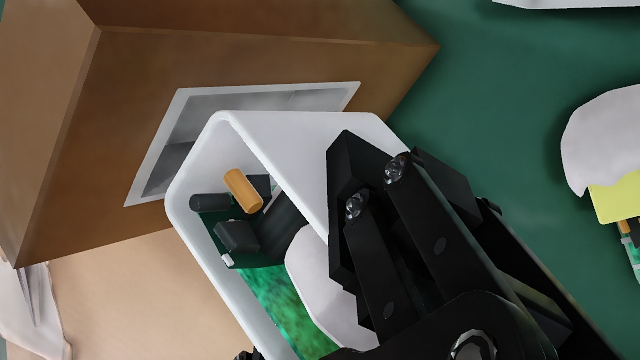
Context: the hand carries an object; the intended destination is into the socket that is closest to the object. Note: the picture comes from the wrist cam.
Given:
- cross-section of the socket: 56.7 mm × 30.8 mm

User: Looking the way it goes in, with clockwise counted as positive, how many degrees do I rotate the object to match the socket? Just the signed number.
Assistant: -4

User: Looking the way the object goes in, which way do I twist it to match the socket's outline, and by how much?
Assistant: Counterclockwise, 4°

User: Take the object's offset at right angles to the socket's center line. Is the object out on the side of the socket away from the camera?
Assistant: No

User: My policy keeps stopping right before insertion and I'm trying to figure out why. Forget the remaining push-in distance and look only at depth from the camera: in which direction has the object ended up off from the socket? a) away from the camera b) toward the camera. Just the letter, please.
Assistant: b

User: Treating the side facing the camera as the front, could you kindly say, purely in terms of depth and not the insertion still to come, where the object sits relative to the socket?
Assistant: In front of it

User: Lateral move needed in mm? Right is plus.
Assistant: -2.0 mm
